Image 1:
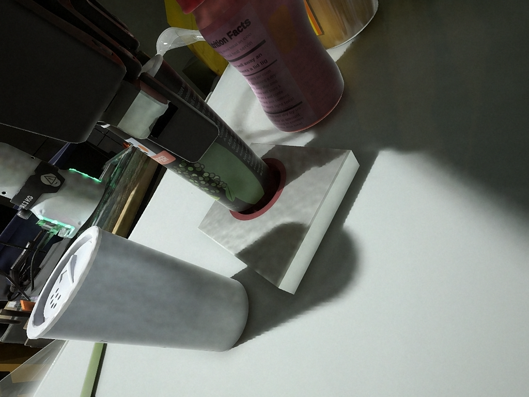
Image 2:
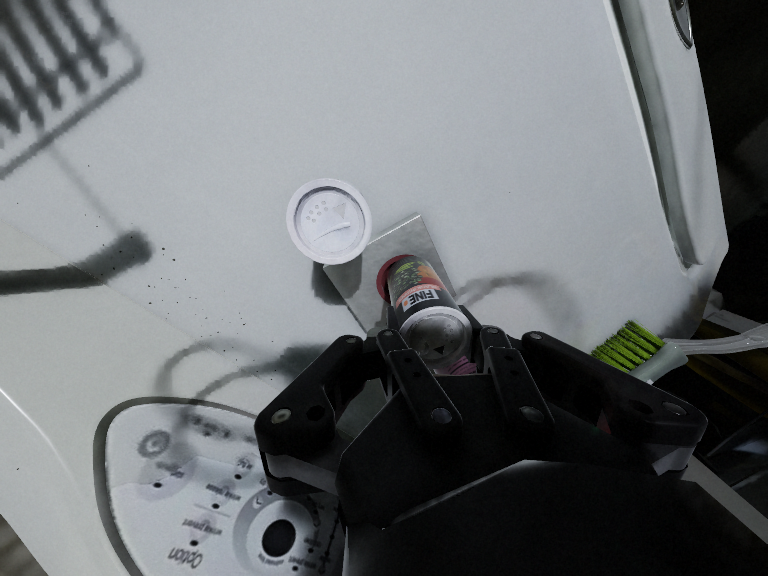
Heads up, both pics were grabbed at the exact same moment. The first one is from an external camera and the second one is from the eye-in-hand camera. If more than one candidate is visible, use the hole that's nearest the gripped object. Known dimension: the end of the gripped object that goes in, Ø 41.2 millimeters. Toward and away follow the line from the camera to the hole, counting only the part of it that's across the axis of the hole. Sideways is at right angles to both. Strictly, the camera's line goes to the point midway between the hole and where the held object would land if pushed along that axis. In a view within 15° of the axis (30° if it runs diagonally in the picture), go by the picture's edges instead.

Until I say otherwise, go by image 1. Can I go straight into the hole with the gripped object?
No. Shift the gripped object 3 mm toward the top of the picture and 6 mm to the near side. Then guide it straight in.
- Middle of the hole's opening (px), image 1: (255, 187)
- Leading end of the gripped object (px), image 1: (246, 185)
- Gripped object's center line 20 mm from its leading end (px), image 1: (227, 170)
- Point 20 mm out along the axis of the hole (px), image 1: (236, 171)
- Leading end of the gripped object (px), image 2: (410, 278)
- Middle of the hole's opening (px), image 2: (404, 281)
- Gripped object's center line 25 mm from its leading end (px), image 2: (415, 291)
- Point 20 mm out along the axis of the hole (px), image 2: (408, 291)
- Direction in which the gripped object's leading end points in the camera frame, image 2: [-0.06, -0.43, 0.90]
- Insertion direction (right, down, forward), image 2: [-0.08, -0.42, 0.90]
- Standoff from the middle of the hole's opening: 3 mm
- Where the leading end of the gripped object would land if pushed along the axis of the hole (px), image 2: (410, 277)
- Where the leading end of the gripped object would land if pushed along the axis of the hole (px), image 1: (248, 187)
